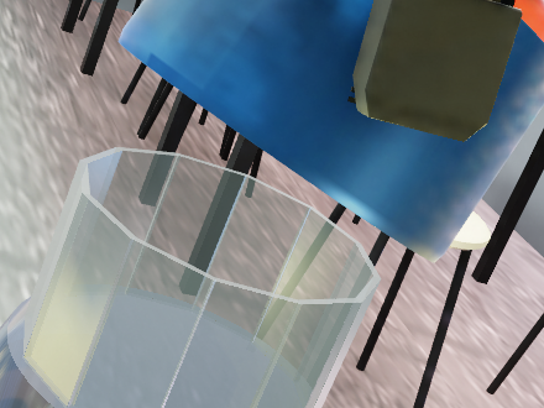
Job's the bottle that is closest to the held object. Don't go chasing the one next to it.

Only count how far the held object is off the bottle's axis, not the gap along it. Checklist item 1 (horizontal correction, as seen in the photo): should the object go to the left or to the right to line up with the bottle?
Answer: Left
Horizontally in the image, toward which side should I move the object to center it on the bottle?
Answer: The left.
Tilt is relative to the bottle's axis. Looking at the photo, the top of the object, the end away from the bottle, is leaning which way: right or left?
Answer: right
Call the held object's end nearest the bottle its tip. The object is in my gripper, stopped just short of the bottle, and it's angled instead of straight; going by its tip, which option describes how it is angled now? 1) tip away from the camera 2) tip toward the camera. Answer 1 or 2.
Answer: 2
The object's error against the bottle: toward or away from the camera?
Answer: Toward
